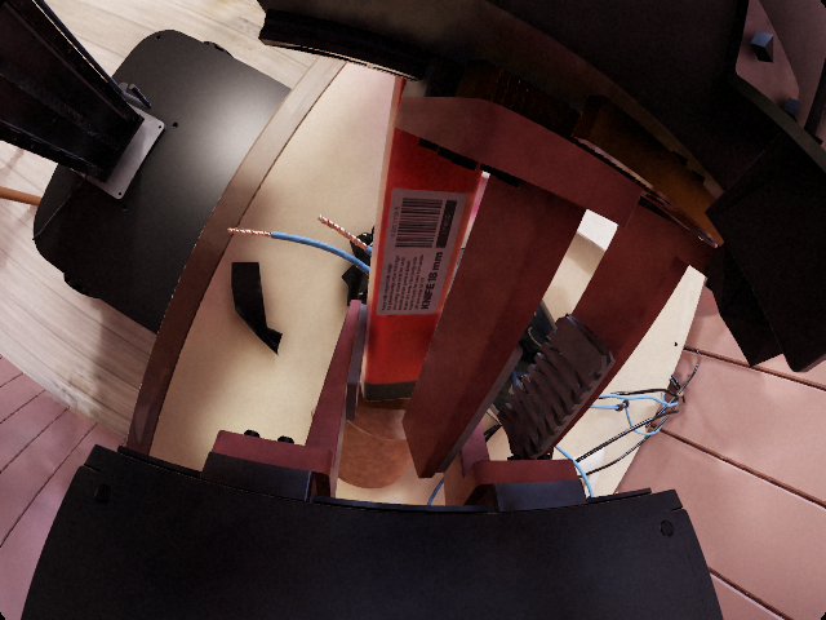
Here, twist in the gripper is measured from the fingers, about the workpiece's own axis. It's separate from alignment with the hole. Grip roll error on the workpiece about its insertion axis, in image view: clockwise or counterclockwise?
counterclockwise
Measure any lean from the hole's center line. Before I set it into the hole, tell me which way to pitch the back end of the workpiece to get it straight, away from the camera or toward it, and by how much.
Away from the camera by 15°
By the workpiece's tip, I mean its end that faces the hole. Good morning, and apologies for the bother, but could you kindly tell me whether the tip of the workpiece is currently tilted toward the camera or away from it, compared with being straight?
Away
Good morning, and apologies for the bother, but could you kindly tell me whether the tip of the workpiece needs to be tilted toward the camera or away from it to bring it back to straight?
Toward
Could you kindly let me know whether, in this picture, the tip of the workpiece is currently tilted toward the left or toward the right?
The tip is tilted toward the right.
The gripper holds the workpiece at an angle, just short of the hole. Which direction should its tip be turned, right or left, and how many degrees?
Left, 6 degrees
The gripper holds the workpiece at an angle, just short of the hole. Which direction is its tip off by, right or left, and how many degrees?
Right, 6 degrees
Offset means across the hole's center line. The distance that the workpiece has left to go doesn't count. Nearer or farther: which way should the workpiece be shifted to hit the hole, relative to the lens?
Nearer
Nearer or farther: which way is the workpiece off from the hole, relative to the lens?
Farther
